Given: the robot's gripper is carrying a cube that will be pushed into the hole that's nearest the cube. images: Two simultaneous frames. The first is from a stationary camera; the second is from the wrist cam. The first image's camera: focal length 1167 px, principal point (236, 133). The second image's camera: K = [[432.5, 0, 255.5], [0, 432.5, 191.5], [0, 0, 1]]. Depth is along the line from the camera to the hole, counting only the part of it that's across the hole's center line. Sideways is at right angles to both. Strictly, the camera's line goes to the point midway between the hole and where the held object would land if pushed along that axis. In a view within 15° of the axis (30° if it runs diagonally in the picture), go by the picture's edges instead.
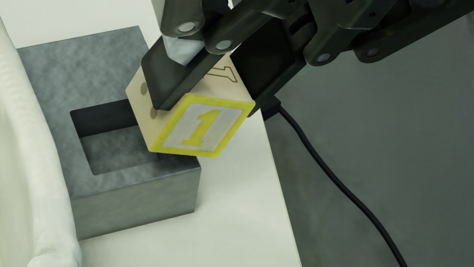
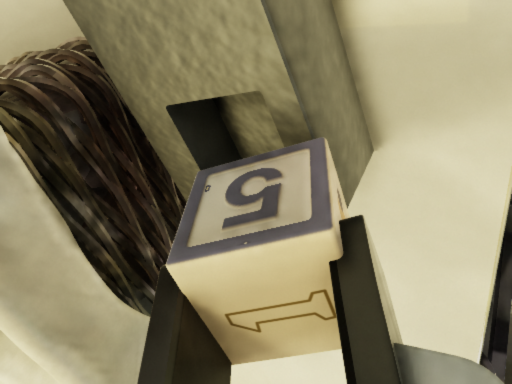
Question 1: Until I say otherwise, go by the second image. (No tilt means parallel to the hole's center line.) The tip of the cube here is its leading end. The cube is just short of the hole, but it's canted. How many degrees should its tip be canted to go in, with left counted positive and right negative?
-14.7°
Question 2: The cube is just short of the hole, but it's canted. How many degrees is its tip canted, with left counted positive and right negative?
+14.7°
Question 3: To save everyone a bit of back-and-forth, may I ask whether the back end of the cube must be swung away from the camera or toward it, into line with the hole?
Away
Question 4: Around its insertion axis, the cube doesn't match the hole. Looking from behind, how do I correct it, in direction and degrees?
Counter-clockwise by 1.9°
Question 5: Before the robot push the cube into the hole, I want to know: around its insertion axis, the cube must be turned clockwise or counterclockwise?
Counterclockwise
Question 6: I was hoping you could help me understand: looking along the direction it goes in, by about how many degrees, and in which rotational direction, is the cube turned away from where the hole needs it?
1.9° clockwise
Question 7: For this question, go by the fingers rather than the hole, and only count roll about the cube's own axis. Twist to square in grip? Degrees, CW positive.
-2.3°
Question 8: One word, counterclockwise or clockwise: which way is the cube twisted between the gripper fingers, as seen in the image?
clockwise
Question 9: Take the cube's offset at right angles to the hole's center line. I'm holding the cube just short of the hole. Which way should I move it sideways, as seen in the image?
Left.
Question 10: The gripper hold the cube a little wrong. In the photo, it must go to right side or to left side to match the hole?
Left side
